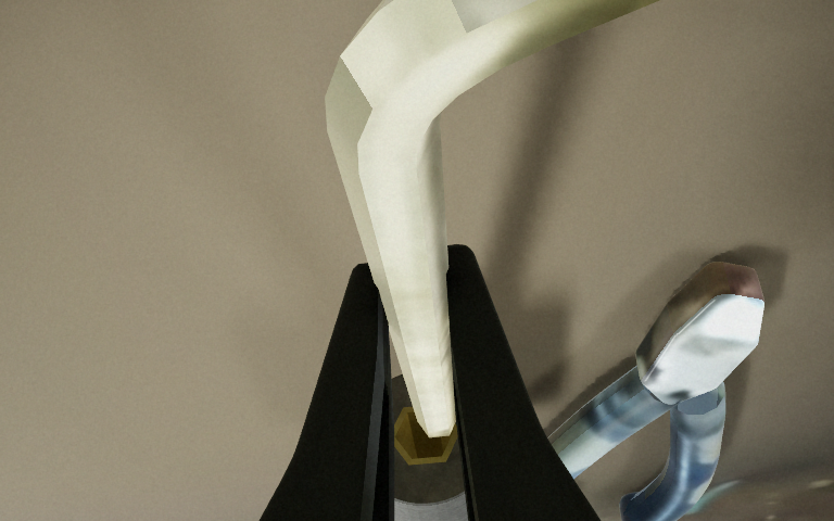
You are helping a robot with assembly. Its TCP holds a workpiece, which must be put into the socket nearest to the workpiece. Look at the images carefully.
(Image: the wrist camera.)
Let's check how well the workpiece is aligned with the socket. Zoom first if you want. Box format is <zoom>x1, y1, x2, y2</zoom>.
<zoom>350, 341, 530, 521</zoom>
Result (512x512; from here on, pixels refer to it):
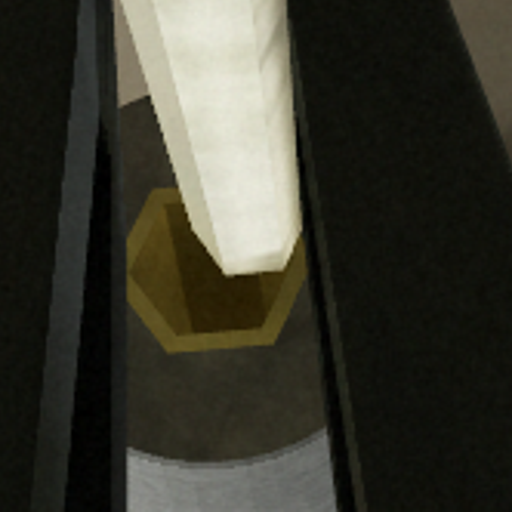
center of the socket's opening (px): [212, 264]
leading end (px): [249, 222]
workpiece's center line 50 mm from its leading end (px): [228, 97]
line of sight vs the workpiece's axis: 9°
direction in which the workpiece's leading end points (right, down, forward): [0.05, 0.32, 0.95]
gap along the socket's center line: 2.4 mm
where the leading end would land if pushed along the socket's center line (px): [251, 234]

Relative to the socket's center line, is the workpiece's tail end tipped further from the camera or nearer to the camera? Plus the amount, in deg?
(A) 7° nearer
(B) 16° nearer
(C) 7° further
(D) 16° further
B

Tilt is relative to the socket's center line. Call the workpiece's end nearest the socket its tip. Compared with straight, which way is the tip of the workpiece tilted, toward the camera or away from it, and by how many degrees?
Away from the camera, 16°

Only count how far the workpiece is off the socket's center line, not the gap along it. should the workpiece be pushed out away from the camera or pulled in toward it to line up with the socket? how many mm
pulled in toward the camera, 2.1 mm

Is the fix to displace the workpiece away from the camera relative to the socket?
No
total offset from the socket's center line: 4.2 mm
